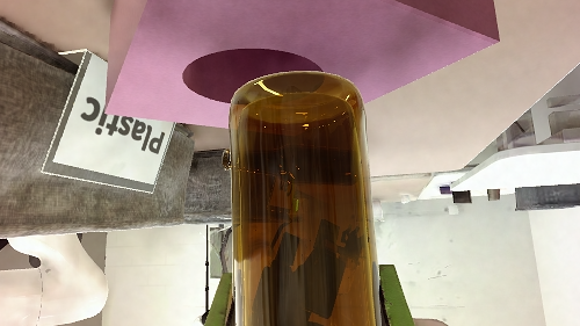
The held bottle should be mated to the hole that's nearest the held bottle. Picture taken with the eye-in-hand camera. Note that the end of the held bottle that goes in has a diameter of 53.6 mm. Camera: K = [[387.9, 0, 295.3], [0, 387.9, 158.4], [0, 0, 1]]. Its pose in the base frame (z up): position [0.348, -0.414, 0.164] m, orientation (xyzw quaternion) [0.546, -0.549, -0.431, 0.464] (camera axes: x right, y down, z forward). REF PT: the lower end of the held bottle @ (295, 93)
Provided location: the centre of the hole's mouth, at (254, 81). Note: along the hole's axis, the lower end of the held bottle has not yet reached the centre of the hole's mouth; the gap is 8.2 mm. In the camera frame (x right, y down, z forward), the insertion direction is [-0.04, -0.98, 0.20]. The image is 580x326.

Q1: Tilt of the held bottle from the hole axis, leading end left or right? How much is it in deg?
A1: 1° left
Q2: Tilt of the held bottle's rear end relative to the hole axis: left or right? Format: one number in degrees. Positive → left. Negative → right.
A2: -1
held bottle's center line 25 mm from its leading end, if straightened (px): (298, 154)
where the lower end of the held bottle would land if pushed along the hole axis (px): (294, 74)
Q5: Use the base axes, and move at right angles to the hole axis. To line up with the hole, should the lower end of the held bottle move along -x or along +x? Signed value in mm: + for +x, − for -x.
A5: -6.7
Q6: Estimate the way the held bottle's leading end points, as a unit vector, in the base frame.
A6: [0.01, 0.02, -1.00]
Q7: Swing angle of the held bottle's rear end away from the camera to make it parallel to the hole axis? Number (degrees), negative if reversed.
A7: 0
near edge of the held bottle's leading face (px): (298, 67)
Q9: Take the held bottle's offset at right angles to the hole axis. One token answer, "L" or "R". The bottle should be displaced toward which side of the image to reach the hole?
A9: L
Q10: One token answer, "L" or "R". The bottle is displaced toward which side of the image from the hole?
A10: R
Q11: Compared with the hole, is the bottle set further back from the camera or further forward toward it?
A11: Further forward
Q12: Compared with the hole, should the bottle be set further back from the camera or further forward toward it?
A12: Further back
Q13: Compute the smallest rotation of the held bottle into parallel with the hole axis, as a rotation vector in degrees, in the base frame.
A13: [-1, 0, 0]
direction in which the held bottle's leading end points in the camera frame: [-0.06, -0.98, 0.19]
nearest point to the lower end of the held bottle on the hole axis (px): (255, 100)
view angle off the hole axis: 67°
